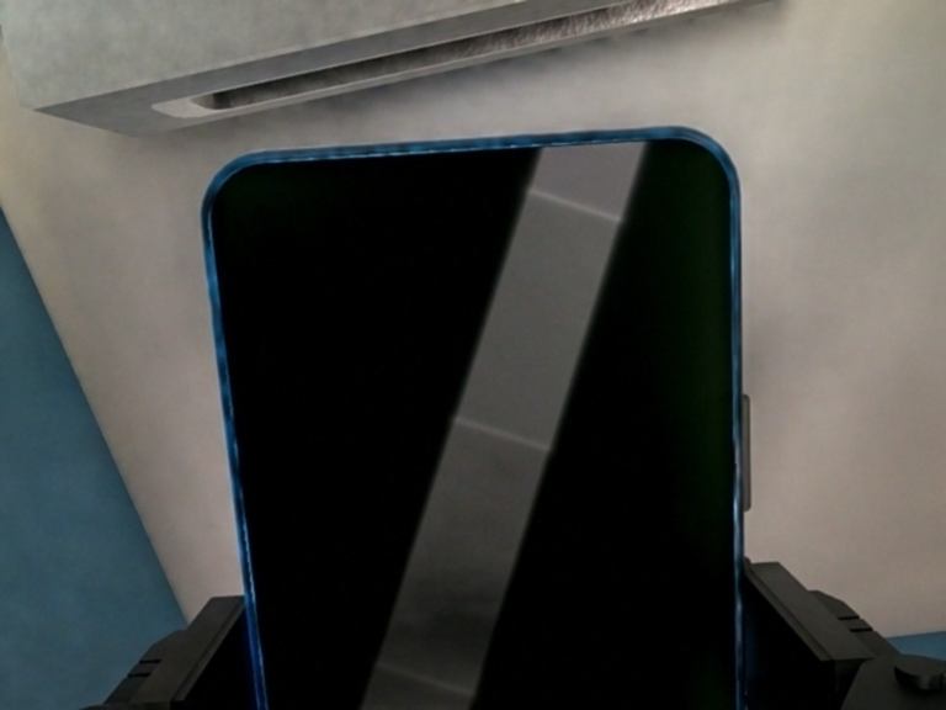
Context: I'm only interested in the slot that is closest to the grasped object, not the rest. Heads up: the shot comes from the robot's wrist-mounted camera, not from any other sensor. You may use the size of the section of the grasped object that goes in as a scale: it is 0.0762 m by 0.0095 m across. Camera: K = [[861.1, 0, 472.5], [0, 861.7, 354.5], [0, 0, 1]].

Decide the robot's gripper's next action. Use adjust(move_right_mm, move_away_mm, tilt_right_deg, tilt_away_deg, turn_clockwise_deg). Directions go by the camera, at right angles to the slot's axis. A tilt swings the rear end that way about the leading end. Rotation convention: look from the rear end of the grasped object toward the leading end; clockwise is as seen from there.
adjust(2.1, 0.3, 7, -3, -5)
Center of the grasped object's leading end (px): [463, 137]
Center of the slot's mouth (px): [462, 49]
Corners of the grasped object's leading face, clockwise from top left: [221, 150], [706, 119], [689, 125], [238, 155]
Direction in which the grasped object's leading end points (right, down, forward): [-0.06, -0.98, -0.16]
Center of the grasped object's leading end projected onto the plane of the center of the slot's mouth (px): [448, 51]
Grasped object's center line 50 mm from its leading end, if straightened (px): [526, 478]
